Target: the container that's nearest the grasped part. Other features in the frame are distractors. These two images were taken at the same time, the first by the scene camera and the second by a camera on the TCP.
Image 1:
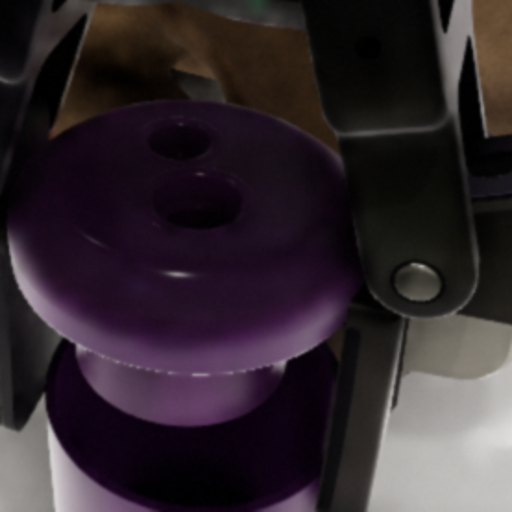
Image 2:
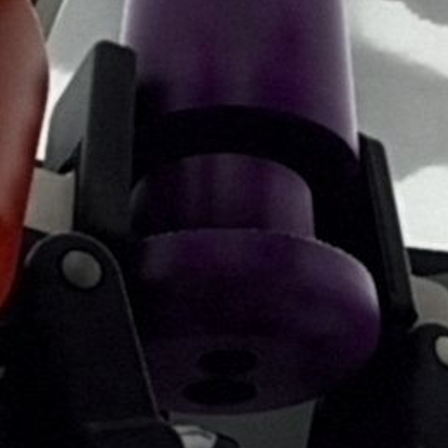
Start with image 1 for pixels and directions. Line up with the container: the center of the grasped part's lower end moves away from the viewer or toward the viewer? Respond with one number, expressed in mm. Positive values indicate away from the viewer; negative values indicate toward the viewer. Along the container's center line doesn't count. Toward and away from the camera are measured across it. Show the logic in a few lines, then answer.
Image 1: leading end at (179, 347), container at (194, 387)
Image 2: leading end at (220, 205), container at (232, 178)
Let g be the gap along the axis, d the offset away from image 1's camera, and s the offset to the right in image 1
s ≈ -2.3 mm
In image 1 it looks 5.4 mm out along the axis: 0.64 g + 0.77 d + 0.01 s = 5.4
In image 2 it looks 4.3 mm out along the axis: 0.86 g - 0.49 d + 0.14 s = 4.3
Solving: g = 6.4 mm, d = 1.7 mm
Answer: -1.7

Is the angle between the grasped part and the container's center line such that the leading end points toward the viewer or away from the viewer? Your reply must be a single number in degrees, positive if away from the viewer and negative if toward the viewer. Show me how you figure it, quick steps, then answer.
Leading end at (179, 347)
30 mm back along its center line: (189, 174)
If it were straight, that would be at (183, 183)
The difference has a component of 10.5 px away from the viewer
At about 5.16 px/mm, that's 10.5 / 5.16 = 2.0 mm
Its tail end leans asin(2.0 / 30) = 4° that way, so its leading end points toward the viewer
Answer: -4

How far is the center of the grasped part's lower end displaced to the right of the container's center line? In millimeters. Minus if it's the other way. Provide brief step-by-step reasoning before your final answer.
Leading end at (179, 347), container at (194, 387)
Gap along the axis ≈ 6.3 mm
Pushed straight in, it lands at (178, 376)
Its miss has a component of 16.0 px to the left
Scale that way ≈ 7.11 px/mm
Offset = 16.0 / 7.11 = 2.3 mm
Answer: -2.3

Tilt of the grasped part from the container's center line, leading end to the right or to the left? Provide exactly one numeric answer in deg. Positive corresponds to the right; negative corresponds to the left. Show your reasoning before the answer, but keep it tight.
Leading end at (179, 347)
30 mm back along its center line: (189, 174)
If it were straight, that would be at (183, 183)
The difference has a component of 5.6 px to the right
At about 8.19 px/mm, that's 5.6 / 8.19 = 0.7 mm
Its tail end leans asin(0.7 / 30) = 1° that way, so its leading end points to the left
Answer: -1
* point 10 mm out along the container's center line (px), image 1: (196, 339)
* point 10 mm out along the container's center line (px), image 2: (230, 231)
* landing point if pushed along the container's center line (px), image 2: (221, 171)
